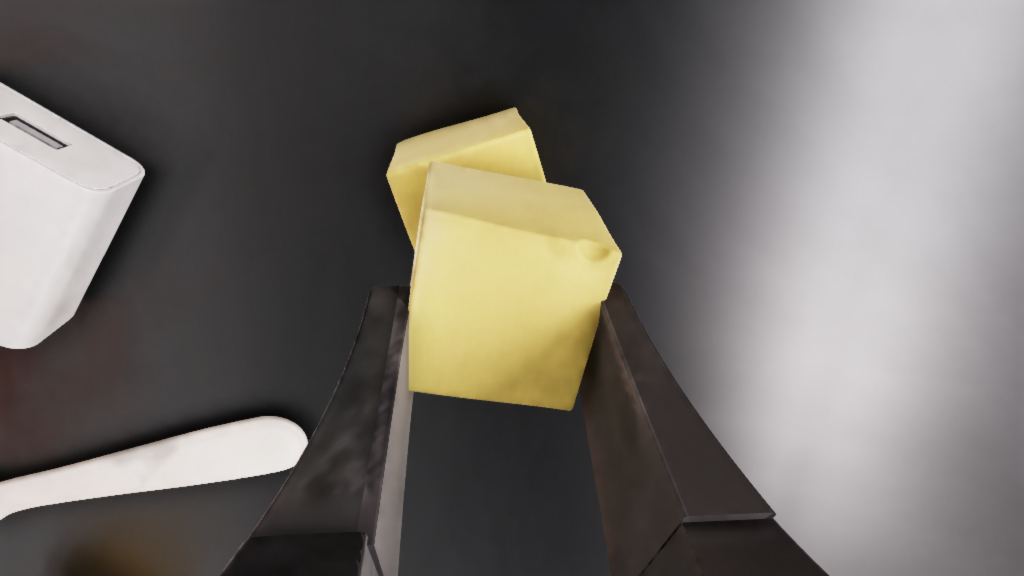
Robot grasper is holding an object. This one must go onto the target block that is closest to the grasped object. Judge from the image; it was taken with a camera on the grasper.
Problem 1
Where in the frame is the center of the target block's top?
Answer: [480, 221]
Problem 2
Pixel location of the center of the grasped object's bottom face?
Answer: [493, 248]
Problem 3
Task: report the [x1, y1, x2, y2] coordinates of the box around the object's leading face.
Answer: [407, 159, 585, 325]
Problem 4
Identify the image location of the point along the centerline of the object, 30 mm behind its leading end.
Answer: [502, 311]
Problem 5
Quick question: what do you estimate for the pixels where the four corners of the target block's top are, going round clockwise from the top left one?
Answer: [384, 172], [532, 128], [568, 267], [433, 305]
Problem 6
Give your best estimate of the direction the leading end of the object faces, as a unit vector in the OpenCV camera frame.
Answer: [-0.08, -0.43, 0.90]
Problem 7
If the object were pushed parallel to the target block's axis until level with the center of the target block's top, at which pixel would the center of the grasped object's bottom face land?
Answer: [492, 237]
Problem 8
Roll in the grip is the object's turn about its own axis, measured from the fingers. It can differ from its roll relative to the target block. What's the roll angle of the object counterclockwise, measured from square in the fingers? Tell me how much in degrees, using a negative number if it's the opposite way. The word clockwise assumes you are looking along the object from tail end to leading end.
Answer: -10
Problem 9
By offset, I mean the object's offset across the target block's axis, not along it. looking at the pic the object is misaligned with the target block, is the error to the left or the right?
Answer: to the right
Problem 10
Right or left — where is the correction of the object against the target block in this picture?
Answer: Left
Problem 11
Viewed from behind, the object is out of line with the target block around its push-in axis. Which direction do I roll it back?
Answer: Counterclockwise
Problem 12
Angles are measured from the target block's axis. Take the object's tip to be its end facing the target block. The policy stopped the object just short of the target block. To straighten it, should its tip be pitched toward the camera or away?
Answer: Its tip should be pitched away from the camera.
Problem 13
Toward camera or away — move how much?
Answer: 4.2 mm toward the camera.
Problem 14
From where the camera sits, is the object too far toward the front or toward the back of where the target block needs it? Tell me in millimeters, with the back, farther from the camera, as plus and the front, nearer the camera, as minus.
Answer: +4.2 mm
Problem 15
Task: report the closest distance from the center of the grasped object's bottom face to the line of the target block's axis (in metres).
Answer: 0.0048 m
